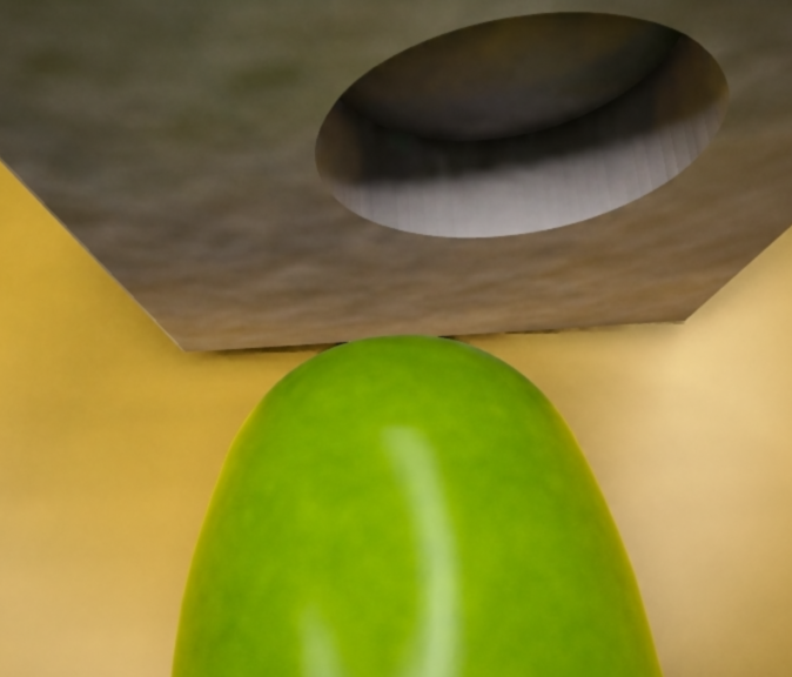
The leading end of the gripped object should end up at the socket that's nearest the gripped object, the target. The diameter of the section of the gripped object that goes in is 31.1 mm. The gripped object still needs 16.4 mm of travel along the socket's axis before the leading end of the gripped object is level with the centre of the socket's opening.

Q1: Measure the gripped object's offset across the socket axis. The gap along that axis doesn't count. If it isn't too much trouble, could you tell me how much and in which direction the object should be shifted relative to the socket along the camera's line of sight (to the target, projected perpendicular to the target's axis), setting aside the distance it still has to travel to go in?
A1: 1 mm toward the camera
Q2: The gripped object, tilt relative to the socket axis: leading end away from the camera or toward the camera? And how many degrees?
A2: toward, 5°
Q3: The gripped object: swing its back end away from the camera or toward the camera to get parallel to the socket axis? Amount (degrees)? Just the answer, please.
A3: toward, 5°
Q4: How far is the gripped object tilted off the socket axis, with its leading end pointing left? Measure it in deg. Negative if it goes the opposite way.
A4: -1
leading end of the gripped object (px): (393, 344)
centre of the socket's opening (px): (513, 152)
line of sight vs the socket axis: 60°
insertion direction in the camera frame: [-0.06, -0.95, 0.30]
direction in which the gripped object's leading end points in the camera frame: [-0.06, -0.97, 0.21]
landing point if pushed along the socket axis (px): (382, 176)
